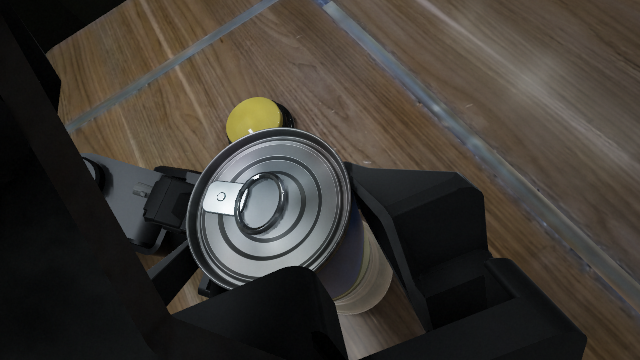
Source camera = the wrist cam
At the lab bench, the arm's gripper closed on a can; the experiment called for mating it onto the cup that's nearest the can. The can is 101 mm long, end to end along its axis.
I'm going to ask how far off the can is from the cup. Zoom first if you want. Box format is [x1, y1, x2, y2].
[220, 200, 380, 360]
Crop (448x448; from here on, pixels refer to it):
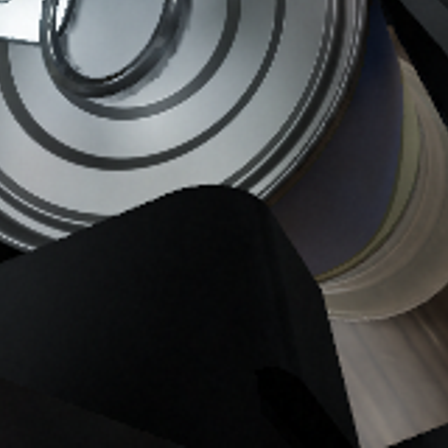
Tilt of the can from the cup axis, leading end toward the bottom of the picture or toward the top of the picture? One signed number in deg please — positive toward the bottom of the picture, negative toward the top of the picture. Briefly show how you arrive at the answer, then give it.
Leading end at (289,144)
50 mm back along its center line: (231,94)
If it were straight, that would be at (236,115)
The difference has a component of 21.1 px toward the top of the picture
At about 5.35 px/mm, that's 21.1 / 5.35 = 3.9 mm
Its tail end leans asin(3.9 / 50) = 4° that way, so its leading end points toward the bottom of the picture
Answer: 4
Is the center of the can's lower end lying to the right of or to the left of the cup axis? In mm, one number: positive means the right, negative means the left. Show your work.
Leading end at (289,144), cup at (302,154)
Gap along the axis ≈ 6.9 mm
Pushed straight on, it lands at (294,147)
Its miss has a component of 8.6 px to the left
Scale that way ≈ 3.91 px/mm
Offset = 8.6 / 3.91 = 2.2 mm
Answer: -2.2
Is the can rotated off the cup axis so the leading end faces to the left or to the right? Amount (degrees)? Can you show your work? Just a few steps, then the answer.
Leading end at (289,144)
50 mm back along its center line: (231,94)
If it were straight, that would be at (236,115)
The difference has a component of 6.0 px to the left
At about 5.14 px/mm, that's 6.0 / 5.14 = 1.2 mm
Its tail end leans asin(1.2 / 50) = 1° that way, so its leading end points to the right
Answer: 1° right
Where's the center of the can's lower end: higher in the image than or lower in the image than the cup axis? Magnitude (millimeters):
1.7 mm higher
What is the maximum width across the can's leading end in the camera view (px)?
269
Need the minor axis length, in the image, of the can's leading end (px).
254
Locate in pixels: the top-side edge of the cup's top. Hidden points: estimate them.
(301,38)
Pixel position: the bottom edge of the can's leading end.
(287,287)
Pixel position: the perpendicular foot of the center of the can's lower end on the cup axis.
(297,151)
